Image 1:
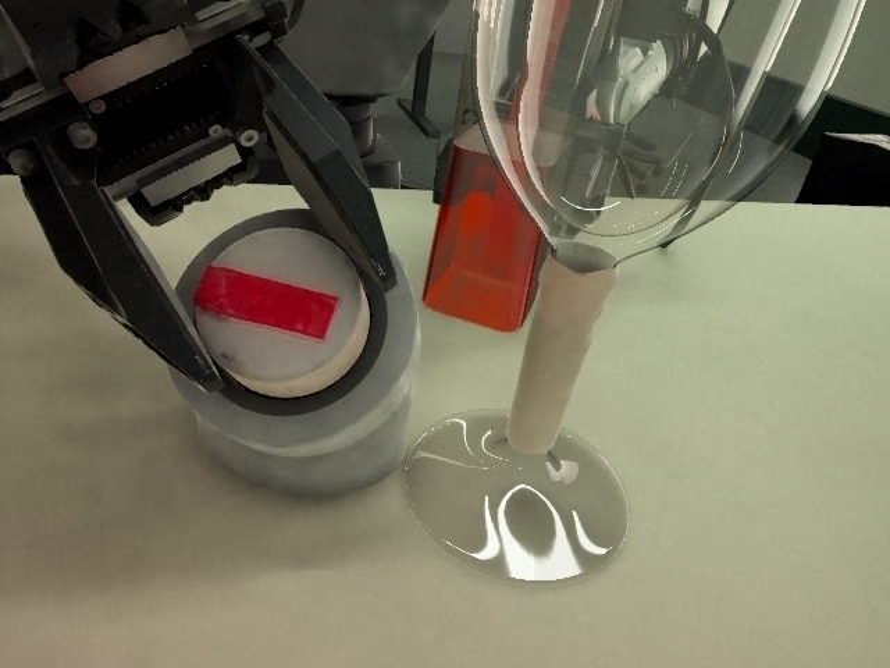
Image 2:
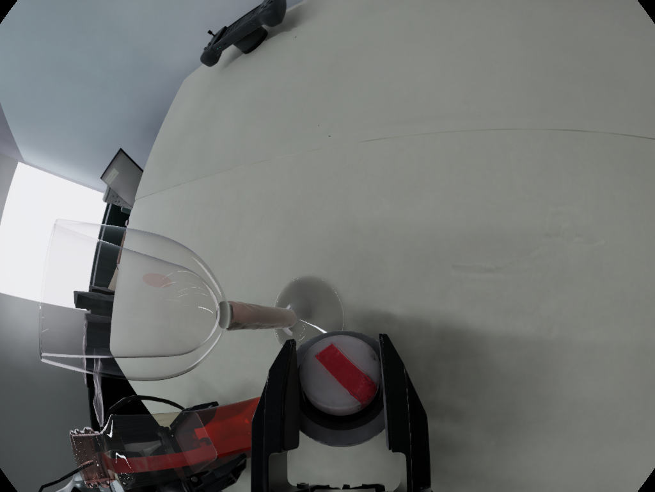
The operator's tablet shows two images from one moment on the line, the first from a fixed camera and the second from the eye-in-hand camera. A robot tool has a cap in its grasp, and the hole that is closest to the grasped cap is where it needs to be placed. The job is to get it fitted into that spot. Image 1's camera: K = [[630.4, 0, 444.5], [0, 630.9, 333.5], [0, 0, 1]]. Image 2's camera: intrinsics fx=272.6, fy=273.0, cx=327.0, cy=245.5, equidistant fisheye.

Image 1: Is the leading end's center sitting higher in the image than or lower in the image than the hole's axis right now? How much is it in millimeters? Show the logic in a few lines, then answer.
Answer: Leading end at (292, 321), hole at (290, 319)
Gap along the axis ≈ 2.7 mm
Pushed straight in, it lands at (294, 324)
Its miss has a component of 5.1 px toward the bottom of the picture
Scale that way ≈ 3.69 px/mm
Offset = 5.1 / 3.69 = 1.4 mm
=> 1.4 mm lower
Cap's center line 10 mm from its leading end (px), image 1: (282, 307)
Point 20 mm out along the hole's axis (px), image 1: (268, 290)
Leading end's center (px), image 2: (341, 379)
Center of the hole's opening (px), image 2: (341, 384)
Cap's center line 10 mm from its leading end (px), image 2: (340, 373)
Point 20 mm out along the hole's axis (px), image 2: (341, 372)
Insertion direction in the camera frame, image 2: [0.06, 0.71, 0.70]
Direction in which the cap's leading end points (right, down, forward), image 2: [0.08, 0.72, 0.69]
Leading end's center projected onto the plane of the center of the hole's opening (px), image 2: (341, 380)
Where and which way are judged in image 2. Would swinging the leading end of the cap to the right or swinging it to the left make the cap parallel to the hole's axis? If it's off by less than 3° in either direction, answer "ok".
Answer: ok
